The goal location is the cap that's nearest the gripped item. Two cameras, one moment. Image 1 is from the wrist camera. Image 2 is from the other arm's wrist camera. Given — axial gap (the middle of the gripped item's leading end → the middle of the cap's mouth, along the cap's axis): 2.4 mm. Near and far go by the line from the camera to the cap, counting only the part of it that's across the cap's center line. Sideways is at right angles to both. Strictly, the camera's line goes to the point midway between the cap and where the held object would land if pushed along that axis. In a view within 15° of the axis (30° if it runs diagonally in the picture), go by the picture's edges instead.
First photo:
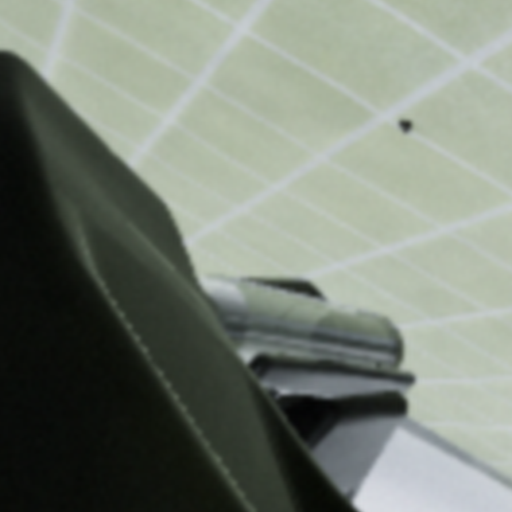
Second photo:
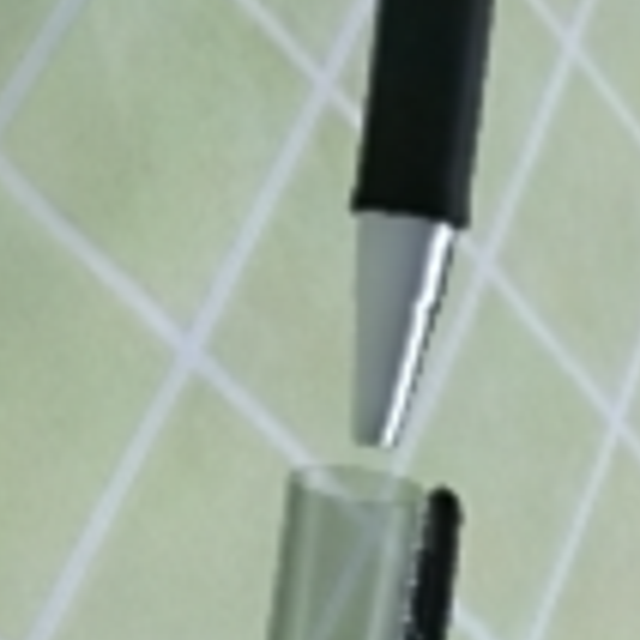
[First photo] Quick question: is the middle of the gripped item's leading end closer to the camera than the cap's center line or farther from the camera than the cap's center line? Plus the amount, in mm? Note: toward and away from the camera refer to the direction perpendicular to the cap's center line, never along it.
Closer, 1.7 mm
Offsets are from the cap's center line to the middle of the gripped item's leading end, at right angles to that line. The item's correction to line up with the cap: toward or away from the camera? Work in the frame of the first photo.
Away
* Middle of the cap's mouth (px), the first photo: [210, 320]
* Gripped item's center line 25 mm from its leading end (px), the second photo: [426, 83]
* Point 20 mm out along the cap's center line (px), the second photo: [392, 187]
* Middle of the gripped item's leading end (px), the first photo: [212, 319]
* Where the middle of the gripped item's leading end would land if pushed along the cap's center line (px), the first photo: [224, 321]
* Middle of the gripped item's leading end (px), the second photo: [373, 446]
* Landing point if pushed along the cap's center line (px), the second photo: [368, 480]
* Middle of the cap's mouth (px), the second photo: [357, 483]
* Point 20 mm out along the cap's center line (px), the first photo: [99, 301]
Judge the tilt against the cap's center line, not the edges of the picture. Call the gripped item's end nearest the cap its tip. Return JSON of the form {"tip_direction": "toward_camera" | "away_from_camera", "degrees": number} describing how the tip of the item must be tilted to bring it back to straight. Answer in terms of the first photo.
{"tip_direction": "toward_camera", "degrees": 10}
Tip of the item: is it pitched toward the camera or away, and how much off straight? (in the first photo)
Away, 10°
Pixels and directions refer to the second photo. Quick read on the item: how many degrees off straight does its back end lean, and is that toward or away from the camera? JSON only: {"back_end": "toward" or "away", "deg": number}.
{"back_end": "away", "deg": 11}
